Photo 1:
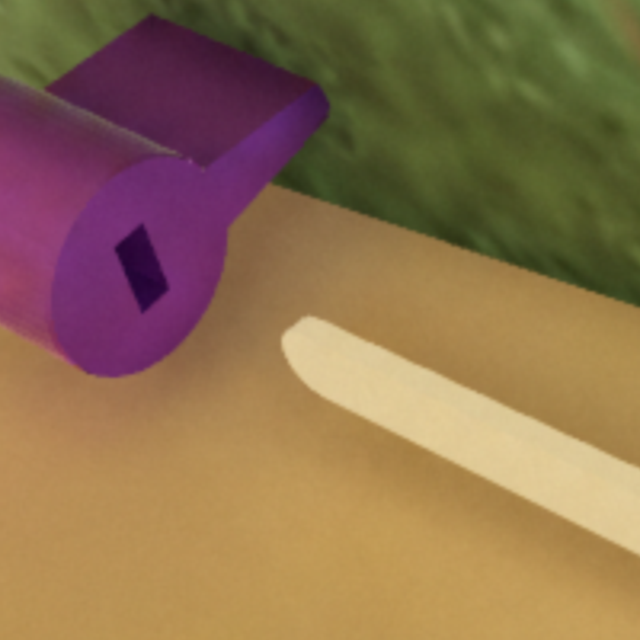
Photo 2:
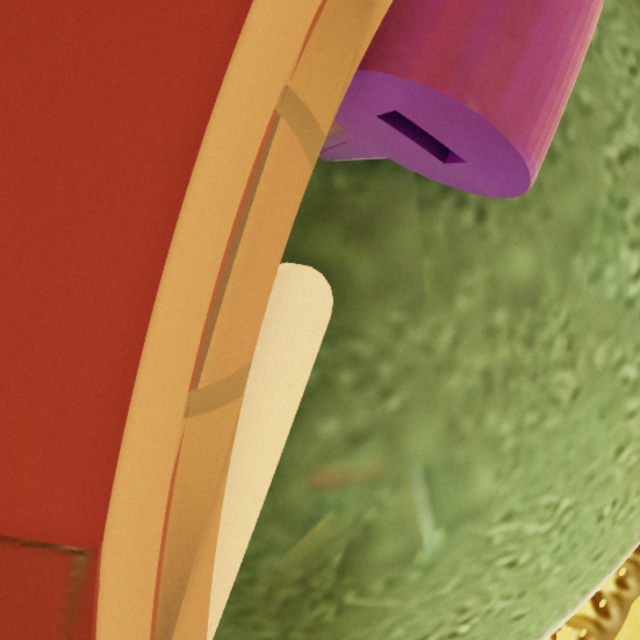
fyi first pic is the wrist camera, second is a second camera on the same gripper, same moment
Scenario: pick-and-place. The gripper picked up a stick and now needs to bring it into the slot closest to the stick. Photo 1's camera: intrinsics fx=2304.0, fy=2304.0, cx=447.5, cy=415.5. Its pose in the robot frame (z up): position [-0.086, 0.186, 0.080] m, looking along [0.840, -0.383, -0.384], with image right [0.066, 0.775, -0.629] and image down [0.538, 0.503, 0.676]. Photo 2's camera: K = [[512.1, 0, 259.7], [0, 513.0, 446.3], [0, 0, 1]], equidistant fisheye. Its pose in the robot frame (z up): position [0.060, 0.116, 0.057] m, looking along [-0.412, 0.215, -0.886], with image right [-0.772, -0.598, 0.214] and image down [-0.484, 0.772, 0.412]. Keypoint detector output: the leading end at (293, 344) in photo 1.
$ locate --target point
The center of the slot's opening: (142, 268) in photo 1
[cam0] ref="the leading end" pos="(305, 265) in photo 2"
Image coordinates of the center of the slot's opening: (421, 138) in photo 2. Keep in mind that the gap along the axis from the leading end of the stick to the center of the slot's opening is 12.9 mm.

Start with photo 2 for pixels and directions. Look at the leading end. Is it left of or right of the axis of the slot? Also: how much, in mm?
left, 3.6 mm
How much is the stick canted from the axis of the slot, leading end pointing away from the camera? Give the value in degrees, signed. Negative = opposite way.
0
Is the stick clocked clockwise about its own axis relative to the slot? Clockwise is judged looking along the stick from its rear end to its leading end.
yes
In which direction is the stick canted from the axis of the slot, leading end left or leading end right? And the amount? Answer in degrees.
left, 7°
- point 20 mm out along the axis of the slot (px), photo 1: (337, 368)
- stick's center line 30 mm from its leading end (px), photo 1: (599, 493)
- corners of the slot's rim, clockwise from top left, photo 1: (114, 247), (142, 222), (169, 289), (142, 314)
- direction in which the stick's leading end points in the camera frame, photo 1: [-0.69, -0.33, 0.64]
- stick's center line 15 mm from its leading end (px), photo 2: (241, 450)
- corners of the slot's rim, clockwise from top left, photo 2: (375, 116), (395, 110), (466, 162), (444, 163)
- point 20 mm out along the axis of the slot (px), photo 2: (306, 373)
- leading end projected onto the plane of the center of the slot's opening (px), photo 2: (377, 119)
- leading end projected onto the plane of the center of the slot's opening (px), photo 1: (171, 282)
